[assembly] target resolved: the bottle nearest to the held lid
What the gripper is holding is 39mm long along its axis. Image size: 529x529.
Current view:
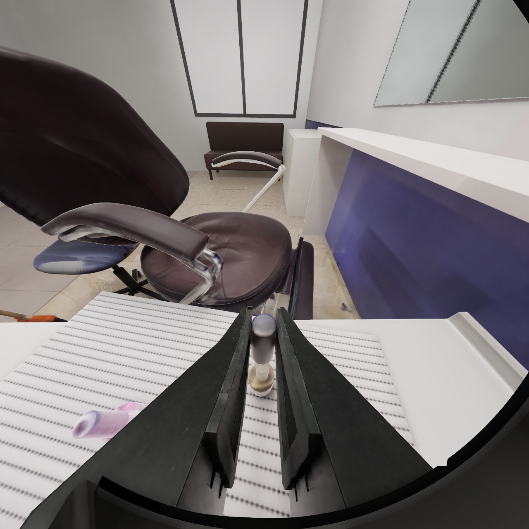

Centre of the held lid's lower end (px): (262, 352)
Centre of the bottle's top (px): (262, 364)
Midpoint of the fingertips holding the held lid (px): (263, 314)
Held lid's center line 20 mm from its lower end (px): (263, 339)
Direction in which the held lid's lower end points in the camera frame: [-0.03, 0.76, 0.65]
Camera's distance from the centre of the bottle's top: 15.5 cm
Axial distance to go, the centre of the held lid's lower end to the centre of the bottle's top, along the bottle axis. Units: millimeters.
Hard to tell from nearly end-on: about 20 to 36 mm. A side view would help.
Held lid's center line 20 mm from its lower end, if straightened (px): (262, 341)
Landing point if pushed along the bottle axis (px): (262, 365)
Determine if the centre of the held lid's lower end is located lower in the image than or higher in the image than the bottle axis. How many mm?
0.3 mm lower
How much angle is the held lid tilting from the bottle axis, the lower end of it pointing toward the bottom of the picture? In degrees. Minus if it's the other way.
4
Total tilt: 4 degrees
